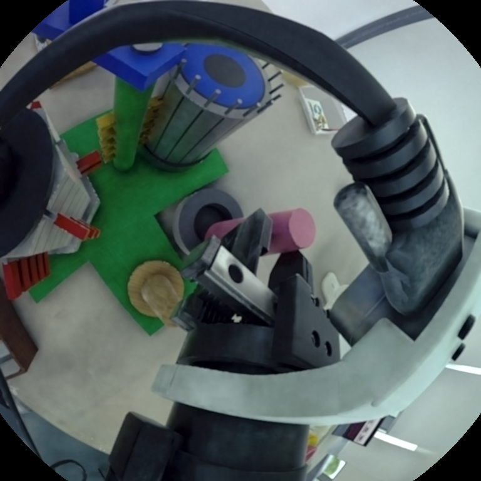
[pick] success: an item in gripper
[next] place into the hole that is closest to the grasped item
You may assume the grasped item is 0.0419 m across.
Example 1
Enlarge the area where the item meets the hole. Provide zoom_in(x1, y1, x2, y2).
zoom_in(140, 130, 320, 310)
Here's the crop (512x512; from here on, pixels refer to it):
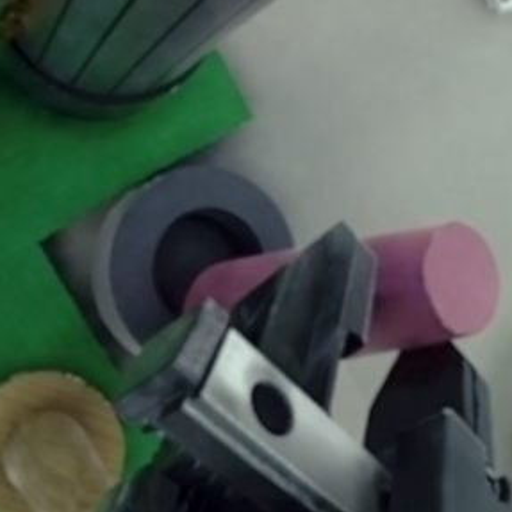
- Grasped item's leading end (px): (237, 320)
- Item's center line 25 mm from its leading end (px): (273, 313)
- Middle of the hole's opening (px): (211, 269)
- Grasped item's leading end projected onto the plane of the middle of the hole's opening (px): (228, 319)
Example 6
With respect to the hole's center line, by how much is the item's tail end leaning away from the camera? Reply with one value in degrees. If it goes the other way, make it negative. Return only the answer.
-1
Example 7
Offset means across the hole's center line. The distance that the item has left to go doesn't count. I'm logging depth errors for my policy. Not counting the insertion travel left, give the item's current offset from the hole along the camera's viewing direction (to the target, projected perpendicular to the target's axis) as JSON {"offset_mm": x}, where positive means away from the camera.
{"offset_mm": 7.1}
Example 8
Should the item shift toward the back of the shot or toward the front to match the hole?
Toward the front
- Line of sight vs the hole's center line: 26 degrees
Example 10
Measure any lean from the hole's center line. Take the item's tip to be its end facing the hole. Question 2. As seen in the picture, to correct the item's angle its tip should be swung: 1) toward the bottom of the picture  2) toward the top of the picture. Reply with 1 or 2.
2
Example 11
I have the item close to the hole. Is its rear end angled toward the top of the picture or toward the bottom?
Top
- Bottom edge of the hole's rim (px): (210, 332)
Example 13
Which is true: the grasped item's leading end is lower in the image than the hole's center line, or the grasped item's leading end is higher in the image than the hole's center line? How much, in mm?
17.8 mm lower
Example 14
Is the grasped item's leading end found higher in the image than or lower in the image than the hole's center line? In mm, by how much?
17.8 mm lower
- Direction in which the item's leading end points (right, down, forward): [-0.52, 0.09, 0.85]
